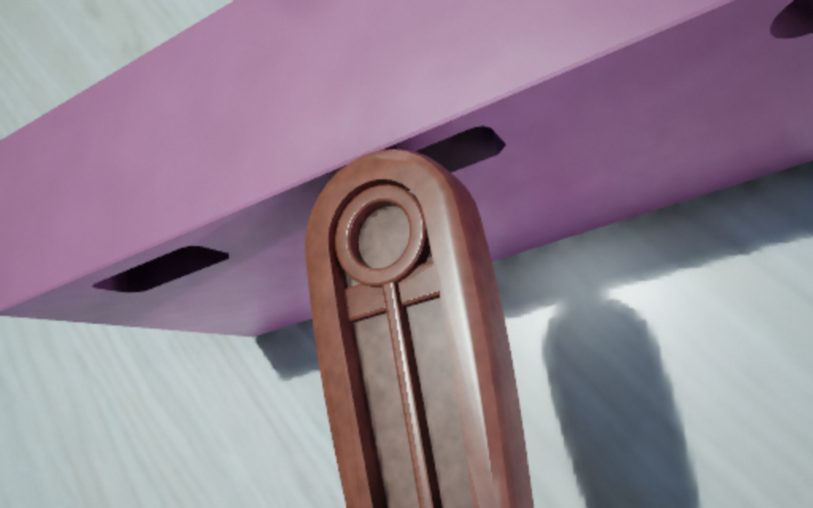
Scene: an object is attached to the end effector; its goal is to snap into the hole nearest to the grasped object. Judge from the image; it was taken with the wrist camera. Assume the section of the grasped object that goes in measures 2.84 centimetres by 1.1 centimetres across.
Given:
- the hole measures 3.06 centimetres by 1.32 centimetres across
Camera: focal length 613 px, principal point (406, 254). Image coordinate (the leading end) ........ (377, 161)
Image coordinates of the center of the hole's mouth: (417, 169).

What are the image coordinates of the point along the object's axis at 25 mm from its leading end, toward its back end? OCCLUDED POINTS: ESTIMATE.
(403, 307)
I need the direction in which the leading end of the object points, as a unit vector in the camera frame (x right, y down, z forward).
[-0.17, -0.94, 0.30]
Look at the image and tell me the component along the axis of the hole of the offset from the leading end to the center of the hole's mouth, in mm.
0
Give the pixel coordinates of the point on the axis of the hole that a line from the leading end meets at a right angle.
(418, 170)
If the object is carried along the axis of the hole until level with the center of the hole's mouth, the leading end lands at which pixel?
(377, 159)
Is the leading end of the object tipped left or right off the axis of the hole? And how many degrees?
1° right
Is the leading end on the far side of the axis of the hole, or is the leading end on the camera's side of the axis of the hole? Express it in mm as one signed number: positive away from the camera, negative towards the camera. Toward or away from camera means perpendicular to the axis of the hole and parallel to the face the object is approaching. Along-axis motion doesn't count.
-7
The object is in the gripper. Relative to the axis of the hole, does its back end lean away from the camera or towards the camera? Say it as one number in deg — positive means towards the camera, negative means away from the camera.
1
